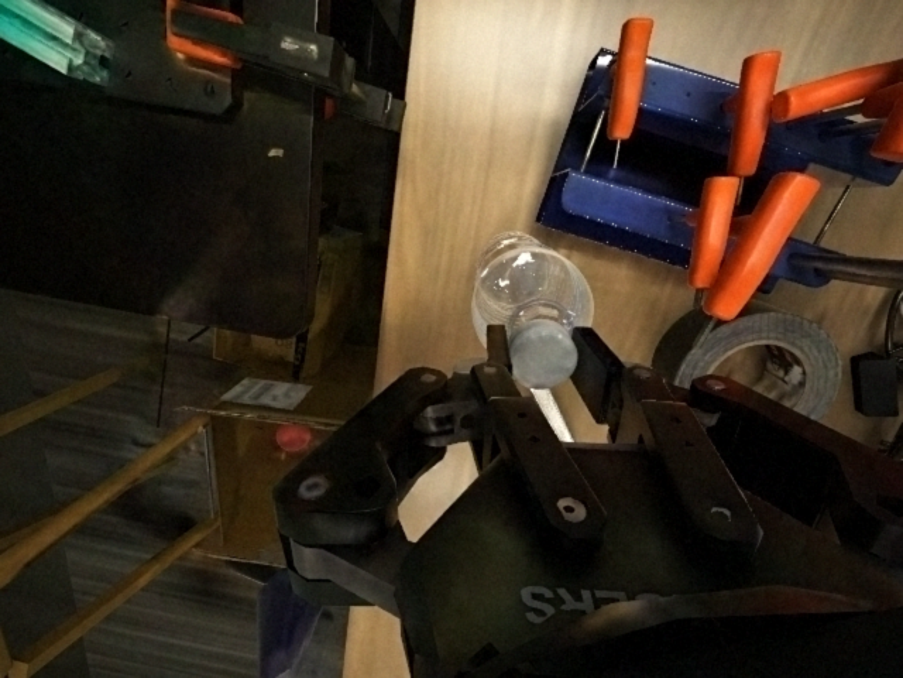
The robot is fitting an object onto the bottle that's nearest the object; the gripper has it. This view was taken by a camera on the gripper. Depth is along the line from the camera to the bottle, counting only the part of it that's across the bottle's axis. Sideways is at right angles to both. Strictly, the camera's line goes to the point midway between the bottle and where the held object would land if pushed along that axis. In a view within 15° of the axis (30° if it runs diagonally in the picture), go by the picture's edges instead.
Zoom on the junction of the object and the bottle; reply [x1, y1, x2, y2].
[480, 260, 630, 410]
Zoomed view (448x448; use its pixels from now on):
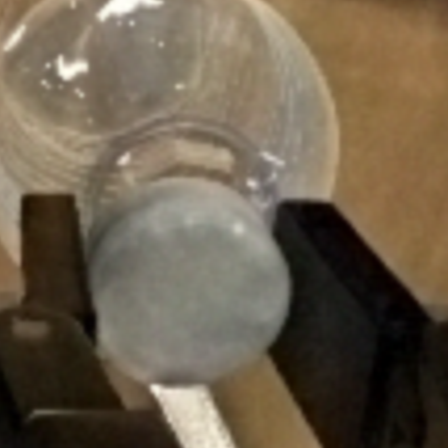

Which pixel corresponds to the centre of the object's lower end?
(173, 265)

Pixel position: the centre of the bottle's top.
(188, 225)

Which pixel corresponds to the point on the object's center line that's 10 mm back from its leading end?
(186, 306)

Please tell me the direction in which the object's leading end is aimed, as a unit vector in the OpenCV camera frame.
[0.02, -0.50, 0.87]

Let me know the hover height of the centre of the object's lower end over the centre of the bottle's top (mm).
12.2 mm

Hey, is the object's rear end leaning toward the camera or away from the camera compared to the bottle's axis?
Away

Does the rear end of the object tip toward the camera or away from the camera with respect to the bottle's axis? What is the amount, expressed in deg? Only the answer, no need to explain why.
Away, 11°

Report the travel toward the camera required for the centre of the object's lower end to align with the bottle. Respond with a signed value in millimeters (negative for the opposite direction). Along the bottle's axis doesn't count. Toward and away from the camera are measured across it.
0.2

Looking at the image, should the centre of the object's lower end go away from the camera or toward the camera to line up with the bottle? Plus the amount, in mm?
Toward, 0.2 mm
